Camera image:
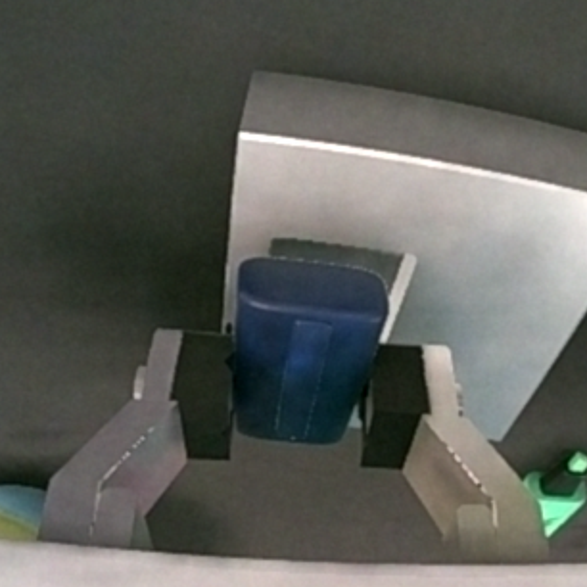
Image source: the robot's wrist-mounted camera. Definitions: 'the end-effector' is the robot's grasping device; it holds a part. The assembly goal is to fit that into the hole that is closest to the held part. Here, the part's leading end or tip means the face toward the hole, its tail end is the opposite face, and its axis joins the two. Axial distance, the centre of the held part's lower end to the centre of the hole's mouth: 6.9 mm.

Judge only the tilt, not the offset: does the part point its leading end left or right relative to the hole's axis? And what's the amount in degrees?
0°
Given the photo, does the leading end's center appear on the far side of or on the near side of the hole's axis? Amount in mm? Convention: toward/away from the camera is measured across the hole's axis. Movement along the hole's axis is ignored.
near side, 3 mm
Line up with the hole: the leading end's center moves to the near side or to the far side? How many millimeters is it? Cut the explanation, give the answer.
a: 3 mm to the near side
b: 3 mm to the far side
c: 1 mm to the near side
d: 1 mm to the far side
b
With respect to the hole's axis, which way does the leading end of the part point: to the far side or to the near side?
far side
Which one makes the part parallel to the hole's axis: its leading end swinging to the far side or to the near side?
near side
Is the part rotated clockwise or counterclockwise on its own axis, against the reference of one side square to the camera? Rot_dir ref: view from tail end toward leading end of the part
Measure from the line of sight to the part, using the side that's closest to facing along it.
clockwise
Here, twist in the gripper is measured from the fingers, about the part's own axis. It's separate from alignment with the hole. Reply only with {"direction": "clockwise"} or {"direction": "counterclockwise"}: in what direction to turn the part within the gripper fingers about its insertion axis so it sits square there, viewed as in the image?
{"direction": "counterclockwise"}
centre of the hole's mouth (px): (327, 319)
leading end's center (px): (299, 333)
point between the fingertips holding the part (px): (300, 358)
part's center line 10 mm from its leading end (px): (297, 374)
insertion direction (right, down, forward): [0.00, -0.81, 0.59]
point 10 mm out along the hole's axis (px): (326, 359)
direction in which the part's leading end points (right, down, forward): [0.00, -0.78, 0.63]
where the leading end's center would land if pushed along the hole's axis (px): (301, 306)
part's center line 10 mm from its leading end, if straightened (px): (297, 376)
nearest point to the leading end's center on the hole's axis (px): (327, 346)
